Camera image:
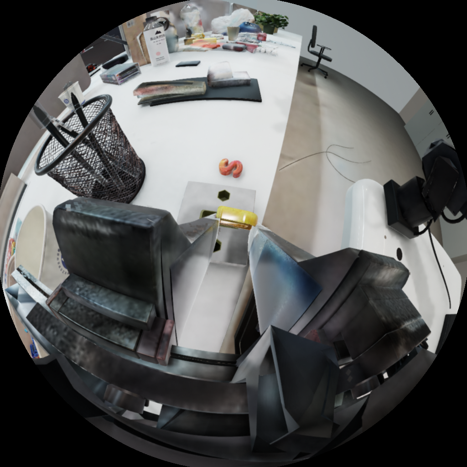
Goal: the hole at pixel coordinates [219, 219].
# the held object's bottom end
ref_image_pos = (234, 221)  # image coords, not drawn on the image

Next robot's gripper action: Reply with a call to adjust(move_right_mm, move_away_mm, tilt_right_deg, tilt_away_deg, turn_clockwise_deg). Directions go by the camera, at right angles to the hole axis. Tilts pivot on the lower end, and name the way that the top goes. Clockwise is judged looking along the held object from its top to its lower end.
adjust(-10.9, 7.6, -3, 9, -1)
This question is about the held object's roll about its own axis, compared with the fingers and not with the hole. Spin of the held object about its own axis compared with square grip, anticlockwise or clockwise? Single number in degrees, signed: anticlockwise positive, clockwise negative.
0
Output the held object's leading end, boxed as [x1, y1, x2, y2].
[216, 213, 252, 230]
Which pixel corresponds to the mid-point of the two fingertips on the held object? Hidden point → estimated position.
(234, 225)
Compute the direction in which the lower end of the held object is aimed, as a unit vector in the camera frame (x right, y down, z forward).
[-0.11, 0.11, 0.99]
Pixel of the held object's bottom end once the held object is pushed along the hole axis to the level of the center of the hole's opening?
(233, 228)
